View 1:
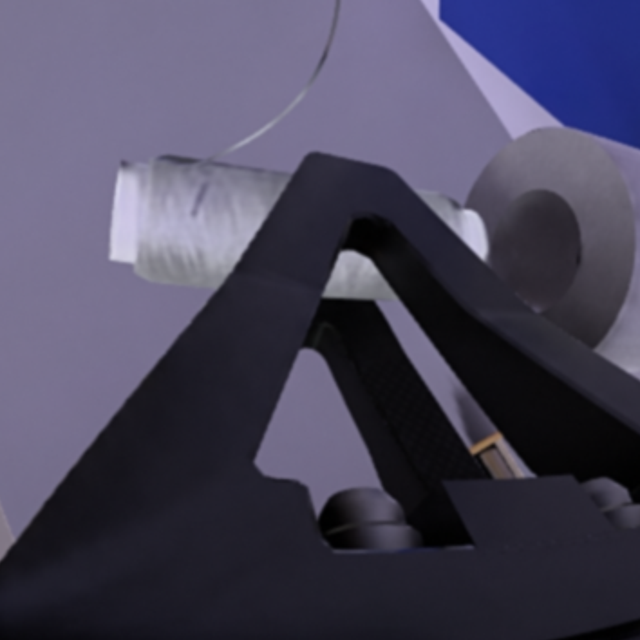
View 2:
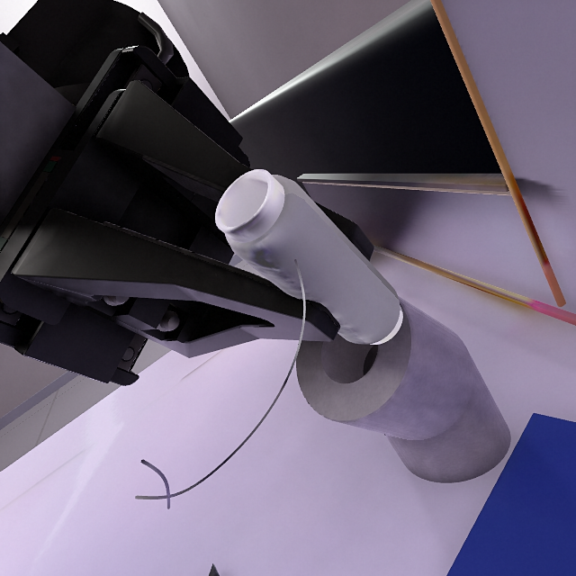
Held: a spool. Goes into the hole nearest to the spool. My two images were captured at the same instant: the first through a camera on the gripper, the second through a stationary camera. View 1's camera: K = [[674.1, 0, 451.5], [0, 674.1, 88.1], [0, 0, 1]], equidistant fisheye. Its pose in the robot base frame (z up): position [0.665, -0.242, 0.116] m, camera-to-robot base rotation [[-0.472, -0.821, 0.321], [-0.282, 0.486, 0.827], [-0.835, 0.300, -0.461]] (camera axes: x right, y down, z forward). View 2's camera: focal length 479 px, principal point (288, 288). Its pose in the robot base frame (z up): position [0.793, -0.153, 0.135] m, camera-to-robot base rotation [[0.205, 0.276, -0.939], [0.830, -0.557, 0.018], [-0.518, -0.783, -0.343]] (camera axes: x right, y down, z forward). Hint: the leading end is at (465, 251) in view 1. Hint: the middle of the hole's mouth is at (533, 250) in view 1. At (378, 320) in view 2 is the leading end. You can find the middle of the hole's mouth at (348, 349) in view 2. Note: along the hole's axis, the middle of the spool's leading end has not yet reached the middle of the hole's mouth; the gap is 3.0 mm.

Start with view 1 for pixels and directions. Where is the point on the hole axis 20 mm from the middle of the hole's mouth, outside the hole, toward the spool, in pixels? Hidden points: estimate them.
(433, 236)

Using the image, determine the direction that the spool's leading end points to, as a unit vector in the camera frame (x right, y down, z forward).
[0.86, 0.18, 0.48]

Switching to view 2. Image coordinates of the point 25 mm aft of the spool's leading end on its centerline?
(331, 278)

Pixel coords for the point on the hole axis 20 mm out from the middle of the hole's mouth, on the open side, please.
(303, 329)

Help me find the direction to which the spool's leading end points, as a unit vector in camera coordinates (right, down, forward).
[0.57, 0.45, 0.69]

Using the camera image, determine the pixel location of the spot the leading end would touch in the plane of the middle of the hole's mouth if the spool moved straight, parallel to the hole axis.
(384, 323)

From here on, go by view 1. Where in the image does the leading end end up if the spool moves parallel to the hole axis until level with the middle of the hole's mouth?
(478, 252)

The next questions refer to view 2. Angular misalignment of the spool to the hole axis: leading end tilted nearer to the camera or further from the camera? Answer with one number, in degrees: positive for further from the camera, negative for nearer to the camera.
3

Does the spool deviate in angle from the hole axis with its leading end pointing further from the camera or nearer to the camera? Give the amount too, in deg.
3 degrees further

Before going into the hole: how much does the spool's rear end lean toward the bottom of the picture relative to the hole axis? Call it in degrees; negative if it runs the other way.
-8

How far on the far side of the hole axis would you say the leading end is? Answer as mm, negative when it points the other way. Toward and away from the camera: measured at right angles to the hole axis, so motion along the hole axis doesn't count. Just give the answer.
-7.6

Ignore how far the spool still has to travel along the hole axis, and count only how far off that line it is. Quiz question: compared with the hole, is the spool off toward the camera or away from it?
Toward it
